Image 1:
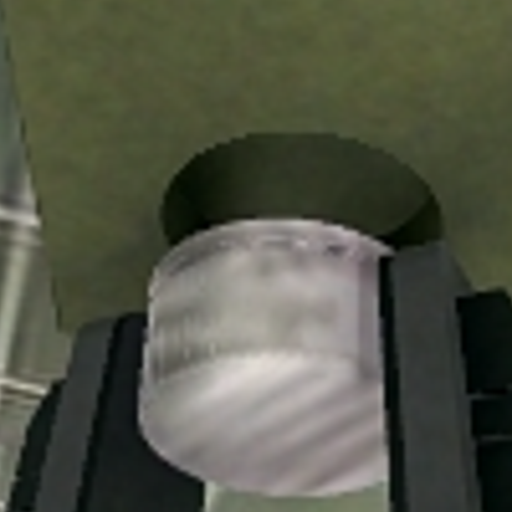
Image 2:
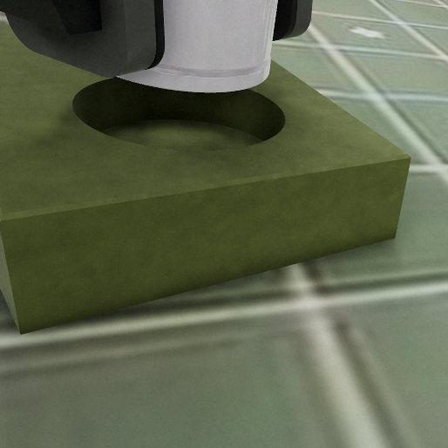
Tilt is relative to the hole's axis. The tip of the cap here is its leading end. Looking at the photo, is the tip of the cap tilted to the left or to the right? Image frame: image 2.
To the left.
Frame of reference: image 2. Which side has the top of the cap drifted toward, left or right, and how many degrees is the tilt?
Right, 3°
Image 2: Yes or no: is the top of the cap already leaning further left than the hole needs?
no
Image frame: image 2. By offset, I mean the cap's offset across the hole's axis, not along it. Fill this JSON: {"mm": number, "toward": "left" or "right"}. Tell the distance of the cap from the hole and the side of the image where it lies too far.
{"mm": 1.6, "toward": "left"}
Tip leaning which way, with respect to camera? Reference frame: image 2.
Away from the camera.
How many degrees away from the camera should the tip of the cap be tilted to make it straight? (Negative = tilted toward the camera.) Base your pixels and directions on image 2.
-2°
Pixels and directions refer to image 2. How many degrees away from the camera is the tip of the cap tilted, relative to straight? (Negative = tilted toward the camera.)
2°
